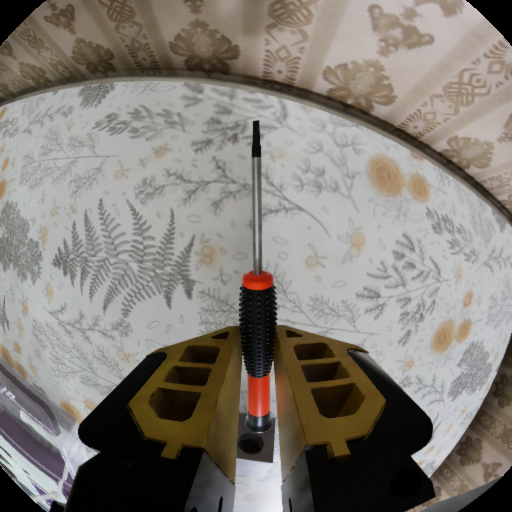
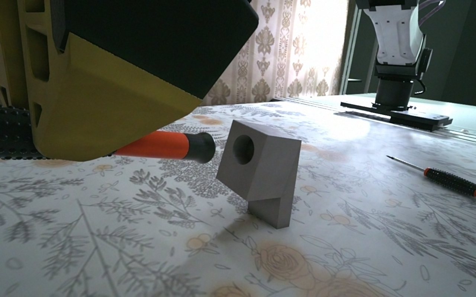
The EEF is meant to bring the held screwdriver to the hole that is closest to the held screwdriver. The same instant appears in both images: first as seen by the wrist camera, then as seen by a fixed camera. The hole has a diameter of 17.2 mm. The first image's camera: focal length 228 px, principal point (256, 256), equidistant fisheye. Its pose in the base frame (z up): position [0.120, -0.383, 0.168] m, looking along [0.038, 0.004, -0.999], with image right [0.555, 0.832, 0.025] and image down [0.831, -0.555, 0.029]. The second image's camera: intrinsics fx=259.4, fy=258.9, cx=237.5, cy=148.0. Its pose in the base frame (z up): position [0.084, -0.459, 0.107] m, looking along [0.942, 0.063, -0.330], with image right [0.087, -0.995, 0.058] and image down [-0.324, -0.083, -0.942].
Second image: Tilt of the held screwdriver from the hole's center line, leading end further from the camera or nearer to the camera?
further
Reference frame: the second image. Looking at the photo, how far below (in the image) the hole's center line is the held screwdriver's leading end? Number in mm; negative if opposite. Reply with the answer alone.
0.7
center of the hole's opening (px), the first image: (250, 442)
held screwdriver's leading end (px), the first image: (258, 422)
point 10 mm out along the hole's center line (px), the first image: (253, 436)
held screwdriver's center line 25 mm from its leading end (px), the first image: (258, 399)
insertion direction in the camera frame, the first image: [-0.18, 0.95, 0.27]
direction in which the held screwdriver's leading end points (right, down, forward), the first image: [0.01, 0.95, 0.31]
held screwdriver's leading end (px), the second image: (205, 148)
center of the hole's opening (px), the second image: (242, 149)
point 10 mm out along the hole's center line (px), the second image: (230, 148)
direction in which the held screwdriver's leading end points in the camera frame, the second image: [0.57, 0.05, 0.82]
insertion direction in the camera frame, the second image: [0.71, 0.06, 0.70]
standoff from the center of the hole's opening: 26.4 mm
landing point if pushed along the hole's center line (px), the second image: (242, 150)
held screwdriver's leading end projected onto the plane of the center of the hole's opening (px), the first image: (251, 442)
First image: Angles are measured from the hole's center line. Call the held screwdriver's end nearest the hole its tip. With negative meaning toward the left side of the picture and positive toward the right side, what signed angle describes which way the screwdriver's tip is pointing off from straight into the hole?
+10°
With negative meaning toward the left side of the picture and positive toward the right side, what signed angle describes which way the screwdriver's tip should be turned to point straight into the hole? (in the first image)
-10°
